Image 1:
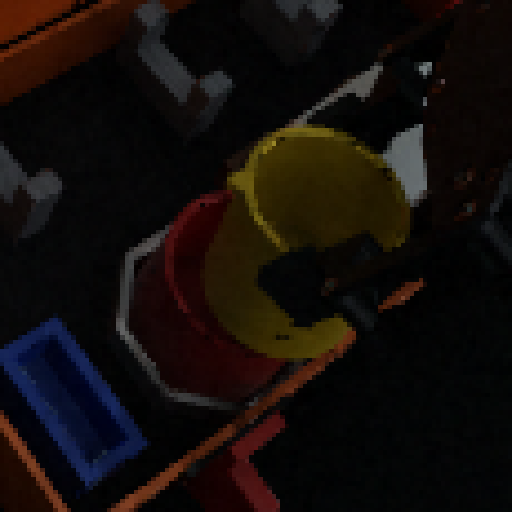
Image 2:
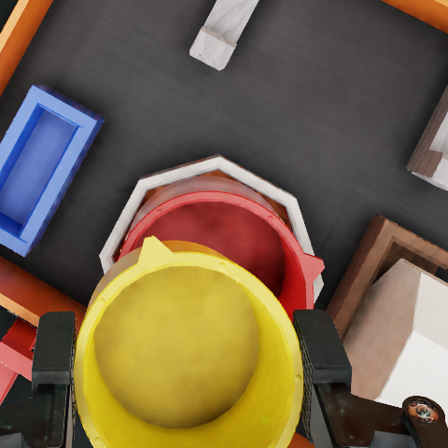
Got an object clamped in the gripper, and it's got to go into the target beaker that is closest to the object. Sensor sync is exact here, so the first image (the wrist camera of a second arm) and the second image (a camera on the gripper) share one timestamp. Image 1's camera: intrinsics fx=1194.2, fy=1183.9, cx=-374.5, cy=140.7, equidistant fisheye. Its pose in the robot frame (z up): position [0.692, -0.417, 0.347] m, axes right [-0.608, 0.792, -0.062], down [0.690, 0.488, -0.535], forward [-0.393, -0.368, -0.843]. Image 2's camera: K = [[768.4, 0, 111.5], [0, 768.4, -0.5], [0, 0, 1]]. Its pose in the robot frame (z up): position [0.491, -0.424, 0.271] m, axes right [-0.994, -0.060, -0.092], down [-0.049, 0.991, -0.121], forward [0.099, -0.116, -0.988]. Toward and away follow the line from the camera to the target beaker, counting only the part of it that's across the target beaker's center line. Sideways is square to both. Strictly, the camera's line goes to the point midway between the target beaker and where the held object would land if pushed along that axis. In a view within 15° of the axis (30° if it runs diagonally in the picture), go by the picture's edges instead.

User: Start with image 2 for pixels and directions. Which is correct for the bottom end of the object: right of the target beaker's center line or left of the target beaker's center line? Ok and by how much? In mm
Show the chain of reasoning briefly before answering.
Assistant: Leading end at (175, 336), target beaker at (212, 293)
Gap along the axis ≈ 14.7 mm
Pushed straight in, it lands at (175, 319)
Its miss has a component of 36.7 px left
Scale that way ≈ 3.59 px/mm
Offset = 36.7 / 3.59 = 10.2 mm
=> Left, 10.2 mm

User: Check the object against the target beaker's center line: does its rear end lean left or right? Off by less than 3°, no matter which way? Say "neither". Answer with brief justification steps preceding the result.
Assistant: Leading end at (175, 336)
30 mm back along its center line: (183, 360)
If it were straight, that would be at (173, 378)
The difference has a component of 10.0 px right
At about 4.5 px/mm, that's 10.0 / 4.5 = 2.2 mm
Its rear end leans asin(2.2 / 30) = 4° that way, so its leading end points left
=> Right

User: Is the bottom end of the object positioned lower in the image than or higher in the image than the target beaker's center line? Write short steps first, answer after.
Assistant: Leading end at (175, 336), target beaker at (212, 293)
Gap along the axis ≈ 14.7 mm
Pushed straight in, it lands at (175, 319)
Its miss has a component of 27.4 px down in the image
Scale that way ≈ 3.72 px/mm
Offset = 27.4 / 3.72 = 7.4 mm
=> Lower

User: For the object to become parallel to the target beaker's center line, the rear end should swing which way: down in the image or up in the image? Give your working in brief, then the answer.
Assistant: Leading end at (175, 336)
30 mm back along its center line: (183, 360)
If it were straight, that would be at (173, 378)
The difference has a component of 17.7 px up in the image
At about 4.72 px/mm, that's 17.7 / 4.72 = 3.8 mm
Its rear end leans asin(3.8 / 30) = 7° that way, so its leading end points down in the image
=> Down

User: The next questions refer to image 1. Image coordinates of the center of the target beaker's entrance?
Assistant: (249, 270)

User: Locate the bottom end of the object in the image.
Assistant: (280, 287)

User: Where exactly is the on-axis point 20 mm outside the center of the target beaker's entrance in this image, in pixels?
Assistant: (275, 239)

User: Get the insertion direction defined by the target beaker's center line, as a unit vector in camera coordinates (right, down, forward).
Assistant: [0.06, 0.53, 0.84]

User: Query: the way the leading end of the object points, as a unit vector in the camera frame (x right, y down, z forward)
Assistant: [0.12, 0.64, 0.76]

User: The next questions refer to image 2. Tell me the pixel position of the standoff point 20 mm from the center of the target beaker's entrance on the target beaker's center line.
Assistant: (215, 313)

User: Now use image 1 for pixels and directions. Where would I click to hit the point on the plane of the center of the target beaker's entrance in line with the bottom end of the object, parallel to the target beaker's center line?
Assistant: (260, 308)
